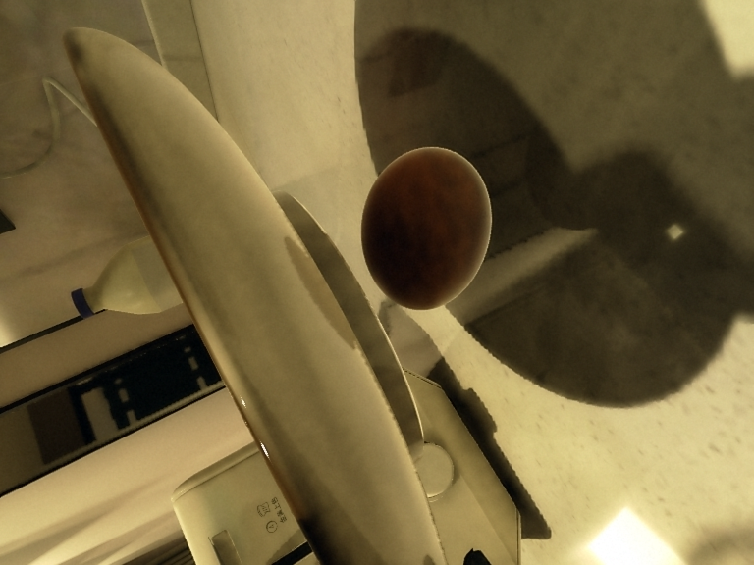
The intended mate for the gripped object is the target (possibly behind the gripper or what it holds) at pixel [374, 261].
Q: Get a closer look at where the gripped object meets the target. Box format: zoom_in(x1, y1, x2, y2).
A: zoom_in(120, 90, 560, 530)
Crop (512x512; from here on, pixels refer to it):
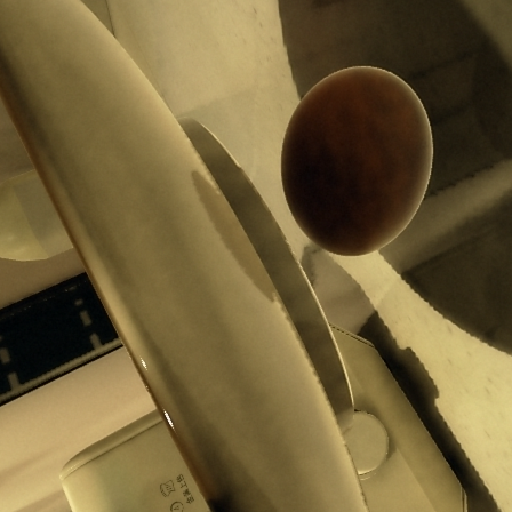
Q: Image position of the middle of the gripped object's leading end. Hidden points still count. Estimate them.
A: [258, 276]
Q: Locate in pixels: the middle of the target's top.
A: [296, 199]
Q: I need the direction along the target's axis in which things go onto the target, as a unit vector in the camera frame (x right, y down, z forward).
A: [0.86, -0.40, 0.30]
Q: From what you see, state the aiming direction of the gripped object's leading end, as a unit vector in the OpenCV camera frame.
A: [0.85, -0.43, 0.29]
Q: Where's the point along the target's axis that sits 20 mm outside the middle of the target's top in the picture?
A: [231, 228]
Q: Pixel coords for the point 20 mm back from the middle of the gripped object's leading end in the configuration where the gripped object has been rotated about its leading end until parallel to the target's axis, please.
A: [187, 311]
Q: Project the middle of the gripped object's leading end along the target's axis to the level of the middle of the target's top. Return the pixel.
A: [325, 244]
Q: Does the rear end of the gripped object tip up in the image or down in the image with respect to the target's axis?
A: down
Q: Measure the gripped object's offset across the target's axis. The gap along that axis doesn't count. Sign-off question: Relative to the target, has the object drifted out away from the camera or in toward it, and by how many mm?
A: In toward the camera, 6.7 mm
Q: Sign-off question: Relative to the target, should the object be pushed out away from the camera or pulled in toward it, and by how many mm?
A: Out away from the camera, 6.7 mm
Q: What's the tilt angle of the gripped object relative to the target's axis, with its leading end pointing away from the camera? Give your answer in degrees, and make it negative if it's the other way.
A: -1
